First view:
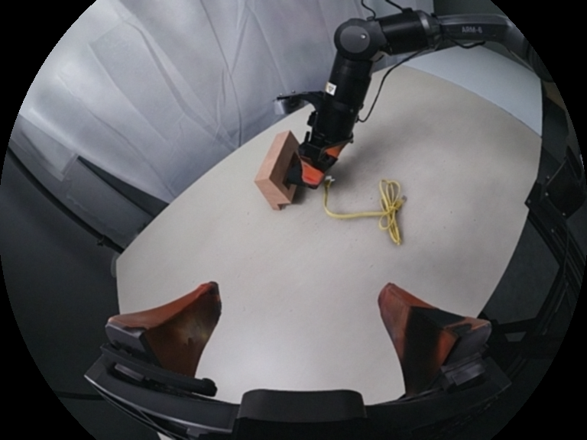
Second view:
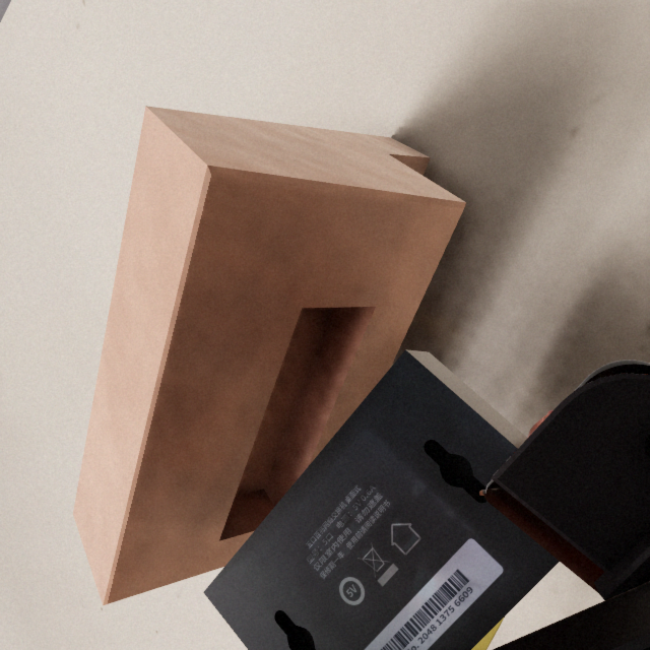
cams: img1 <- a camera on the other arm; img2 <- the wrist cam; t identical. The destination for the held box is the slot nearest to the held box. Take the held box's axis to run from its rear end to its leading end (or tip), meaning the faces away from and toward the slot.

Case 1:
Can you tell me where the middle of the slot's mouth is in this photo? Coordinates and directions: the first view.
(291, 169)
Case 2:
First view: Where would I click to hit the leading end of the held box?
(298, 167)
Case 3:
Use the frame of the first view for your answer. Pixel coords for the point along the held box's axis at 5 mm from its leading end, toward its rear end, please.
(300, 167)
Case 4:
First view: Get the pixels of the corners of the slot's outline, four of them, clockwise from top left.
(294, 150), (300, 158), (288, 190), (281, 182)
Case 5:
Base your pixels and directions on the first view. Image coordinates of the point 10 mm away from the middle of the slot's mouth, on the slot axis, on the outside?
(296, 168)
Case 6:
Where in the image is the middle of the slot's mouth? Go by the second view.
(291, 432)
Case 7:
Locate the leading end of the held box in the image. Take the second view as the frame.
(317, 470)
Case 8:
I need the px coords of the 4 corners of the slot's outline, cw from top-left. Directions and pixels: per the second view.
(302, 308), (375, 306), (284, 522), (219, 541)
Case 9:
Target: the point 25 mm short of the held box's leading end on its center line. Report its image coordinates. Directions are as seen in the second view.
(387, 544)
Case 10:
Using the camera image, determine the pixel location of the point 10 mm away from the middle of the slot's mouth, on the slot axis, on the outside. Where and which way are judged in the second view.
(310, 457)
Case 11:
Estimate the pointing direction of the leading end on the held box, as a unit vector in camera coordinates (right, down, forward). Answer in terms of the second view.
[-0.69, -0.64, 0.34]
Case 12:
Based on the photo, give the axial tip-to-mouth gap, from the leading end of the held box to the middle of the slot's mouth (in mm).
15.9
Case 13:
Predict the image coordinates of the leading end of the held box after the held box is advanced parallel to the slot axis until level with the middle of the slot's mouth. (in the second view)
(287, 429)
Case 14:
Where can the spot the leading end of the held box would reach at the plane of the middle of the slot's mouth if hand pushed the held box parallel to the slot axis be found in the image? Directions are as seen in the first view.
(291, 168)
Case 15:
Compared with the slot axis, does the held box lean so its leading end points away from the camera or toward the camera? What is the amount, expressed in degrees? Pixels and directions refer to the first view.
6° toward
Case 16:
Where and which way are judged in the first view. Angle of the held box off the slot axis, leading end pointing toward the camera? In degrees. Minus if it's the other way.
+6
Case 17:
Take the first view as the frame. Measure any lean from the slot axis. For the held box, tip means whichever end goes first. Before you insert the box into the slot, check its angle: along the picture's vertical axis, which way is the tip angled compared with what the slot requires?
Up
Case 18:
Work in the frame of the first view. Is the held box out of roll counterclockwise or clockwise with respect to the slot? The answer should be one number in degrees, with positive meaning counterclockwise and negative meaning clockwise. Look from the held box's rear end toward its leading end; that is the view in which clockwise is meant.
-22
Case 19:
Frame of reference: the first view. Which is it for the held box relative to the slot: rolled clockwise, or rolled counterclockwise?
clockwise
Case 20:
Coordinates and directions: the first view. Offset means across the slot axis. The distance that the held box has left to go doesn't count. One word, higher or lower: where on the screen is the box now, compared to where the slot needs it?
higher
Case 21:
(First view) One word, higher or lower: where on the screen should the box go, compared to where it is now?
lower
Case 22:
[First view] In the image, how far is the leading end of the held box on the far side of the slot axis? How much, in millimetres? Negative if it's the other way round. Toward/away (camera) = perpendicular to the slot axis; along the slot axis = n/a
-0.3
